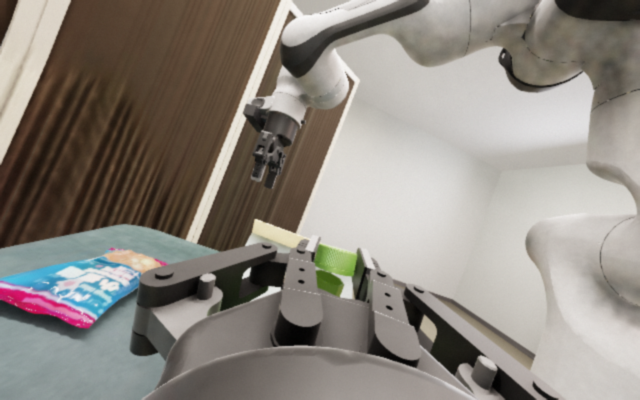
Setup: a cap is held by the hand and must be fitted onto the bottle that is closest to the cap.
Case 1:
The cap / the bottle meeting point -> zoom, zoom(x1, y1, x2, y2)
zoom(270, 220, 370, 320)
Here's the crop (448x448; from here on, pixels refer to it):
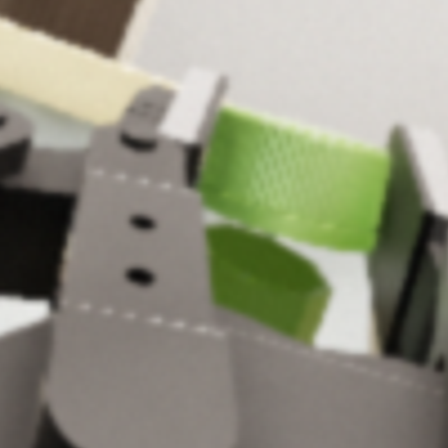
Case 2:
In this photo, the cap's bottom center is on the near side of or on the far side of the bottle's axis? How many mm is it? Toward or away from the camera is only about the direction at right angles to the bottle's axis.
Unclear from this view: somewhere between 5.0 mm to the near side and 5.0 mm to the far side. I'd look again from closer, or from another side.
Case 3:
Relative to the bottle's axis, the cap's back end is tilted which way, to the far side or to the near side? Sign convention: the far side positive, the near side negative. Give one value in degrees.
8
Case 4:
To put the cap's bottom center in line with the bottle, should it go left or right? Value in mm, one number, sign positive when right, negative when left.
-0.8
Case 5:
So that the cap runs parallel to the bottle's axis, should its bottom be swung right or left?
Left
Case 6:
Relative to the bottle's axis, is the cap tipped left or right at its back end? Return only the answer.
Left
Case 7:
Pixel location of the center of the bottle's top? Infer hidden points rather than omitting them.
(263, 257)
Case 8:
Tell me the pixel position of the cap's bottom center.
(282, 222)
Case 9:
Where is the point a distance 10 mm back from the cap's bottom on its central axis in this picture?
(297, 161)
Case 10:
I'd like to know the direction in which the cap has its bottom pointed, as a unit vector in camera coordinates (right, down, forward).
[-0.26, 0.95, -0.17]
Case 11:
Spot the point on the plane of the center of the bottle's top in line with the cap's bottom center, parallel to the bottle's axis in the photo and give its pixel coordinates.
(267, 263)
